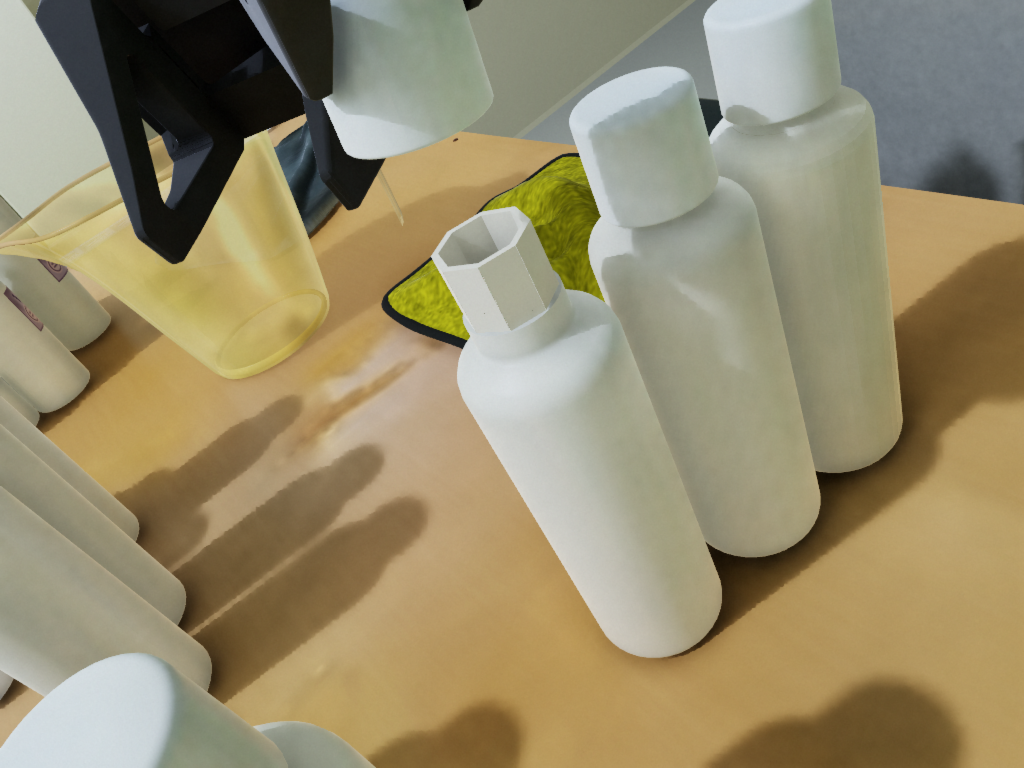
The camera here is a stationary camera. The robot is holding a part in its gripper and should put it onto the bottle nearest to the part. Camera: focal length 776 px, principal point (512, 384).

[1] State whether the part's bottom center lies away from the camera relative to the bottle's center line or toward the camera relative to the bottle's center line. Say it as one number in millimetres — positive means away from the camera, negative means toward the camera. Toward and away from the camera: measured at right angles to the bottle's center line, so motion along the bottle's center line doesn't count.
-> -5.9

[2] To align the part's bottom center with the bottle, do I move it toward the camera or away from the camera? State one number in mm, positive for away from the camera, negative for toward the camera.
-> 5.9

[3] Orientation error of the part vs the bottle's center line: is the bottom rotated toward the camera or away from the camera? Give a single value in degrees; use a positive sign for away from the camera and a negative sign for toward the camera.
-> -1

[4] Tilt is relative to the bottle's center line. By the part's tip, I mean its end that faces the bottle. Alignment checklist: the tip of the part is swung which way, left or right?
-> left
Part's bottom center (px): (418, 122)
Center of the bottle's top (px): (479, 237)
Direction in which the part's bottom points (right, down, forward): [0.29, 0.75, 0.60]
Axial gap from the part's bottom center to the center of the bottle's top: 25.8 mm
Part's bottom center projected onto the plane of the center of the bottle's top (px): (483, 252)
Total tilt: 6°
